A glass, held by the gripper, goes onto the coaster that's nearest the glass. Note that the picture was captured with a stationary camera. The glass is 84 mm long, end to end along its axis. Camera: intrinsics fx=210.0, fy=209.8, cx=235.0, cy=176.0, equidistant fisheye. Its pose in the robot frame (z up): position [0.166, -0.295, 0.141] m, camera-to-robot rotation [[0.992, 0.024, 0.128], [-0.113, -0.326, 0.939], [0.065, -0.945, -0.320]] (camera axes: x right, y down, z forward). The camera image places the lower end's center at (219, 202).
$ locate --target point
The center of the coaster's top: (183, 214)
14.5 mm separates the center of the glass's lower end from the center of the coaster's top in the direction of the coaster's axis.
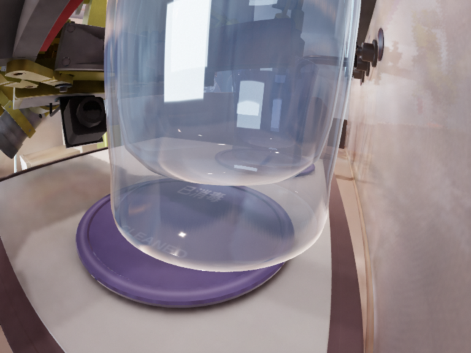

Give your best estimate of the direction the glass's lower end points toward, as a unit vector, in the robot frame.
[0.00, 0.00, -1.00]
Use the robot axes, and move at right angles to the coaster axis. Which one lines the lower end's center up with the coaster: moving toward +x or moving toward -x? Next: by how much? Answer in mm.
-x, 13.7 mm
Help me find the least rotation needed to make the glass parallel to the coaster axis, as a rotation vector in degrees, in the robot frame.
[0, 0, 0]
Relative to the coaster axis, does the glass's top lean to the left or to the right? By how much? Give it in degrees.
0°
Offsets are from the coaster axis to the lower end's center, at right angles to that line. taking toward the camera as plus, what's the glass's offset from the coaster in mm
+18.2 mm
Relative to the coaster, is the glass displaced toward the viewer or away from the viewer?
Toward the viewer
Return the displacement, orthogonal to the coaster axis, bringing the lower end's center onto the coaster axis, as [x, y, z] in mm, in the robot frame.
[-13.7, 17.6, 0.0]
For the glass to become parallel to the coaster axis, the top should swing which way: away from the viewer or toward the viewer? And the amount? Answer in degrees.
0°
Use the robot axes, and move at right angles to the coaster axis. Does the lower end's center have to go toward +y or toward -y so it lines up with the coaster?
+y
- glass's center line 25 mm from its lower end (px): (224, 119)
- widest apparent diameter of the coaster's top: 219 px
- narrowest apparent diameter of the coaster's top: 126 px
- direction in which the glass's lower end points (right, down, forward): [-0.07, 0.95, 0.32]
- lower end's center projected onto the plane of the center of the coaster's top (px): (218, 241)
